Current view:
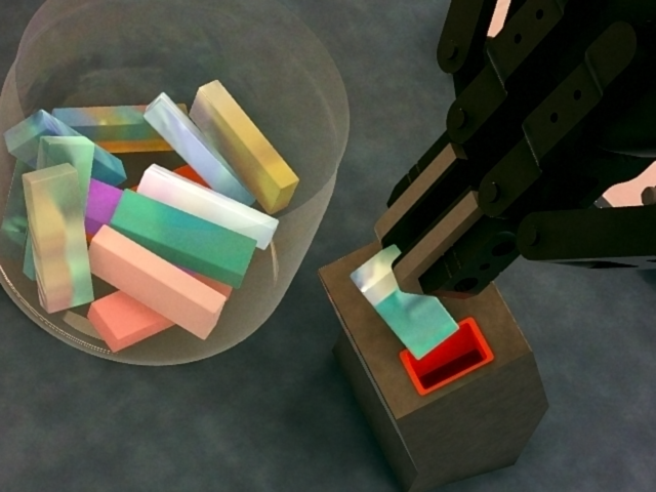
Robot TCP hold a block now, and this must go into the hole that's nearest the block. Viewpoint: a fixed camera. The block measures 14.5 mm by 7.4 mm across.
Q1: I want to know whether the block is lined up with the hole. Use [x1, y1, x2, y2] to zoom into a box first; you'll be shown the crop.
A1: [330, 240, 510, 420]
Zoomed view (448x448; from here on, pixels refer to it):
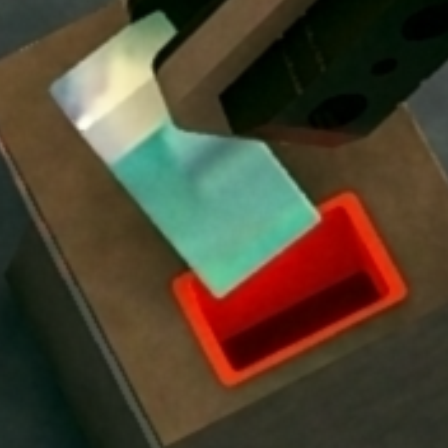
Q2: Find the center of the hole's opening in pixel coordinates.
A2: [288, 288]
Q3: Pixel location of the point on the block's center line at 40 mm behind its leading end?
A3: [124, 76]
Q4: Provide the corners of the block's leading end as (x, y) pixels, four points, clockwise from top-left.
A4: [185, 256], [289, 176], [323, 220], [219, 301]
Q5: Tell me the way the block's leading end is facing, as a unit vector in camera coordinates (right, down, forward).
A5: [0.37, 0.46, 0.81]
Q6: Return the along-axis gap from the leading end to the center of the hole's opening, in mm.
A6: 7.8 mm
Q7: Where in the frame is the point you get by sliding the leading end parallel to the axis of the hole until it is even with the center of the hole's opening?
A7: [264, 265]
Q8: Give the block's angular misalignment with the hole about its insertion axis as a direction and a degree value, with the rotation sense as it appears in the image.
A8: anticlockwise 8 deg
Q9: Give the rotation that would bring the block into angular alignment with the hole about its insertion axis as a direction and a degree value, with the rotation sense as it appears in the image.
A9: clockwise 8 deg
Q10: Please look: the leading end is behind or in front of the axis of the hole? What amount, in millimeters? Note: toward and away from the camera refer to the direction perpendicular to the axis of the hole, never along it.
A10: behind, 3.6 mm
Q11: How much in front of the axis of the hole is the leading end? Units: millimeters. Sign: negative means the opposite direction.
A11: -3.6
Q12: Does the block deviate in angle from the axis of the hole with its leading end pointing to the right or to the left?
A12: right
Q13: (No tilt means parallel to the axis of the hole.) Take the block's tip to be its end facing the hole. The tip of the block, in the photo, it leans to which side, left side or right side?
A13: right
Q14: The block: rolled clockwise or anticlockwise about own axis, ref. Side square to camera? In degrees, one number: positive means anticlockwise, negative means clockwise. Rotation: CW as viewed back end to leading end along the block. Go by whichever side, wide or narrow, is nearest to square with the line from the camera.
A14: -1
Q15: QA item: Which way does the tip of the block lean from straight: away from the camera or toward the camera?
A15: The tip leans 7° toward the camera.
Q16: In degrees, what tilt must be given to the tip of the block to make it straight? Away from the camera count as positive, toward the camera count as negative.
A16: +7°
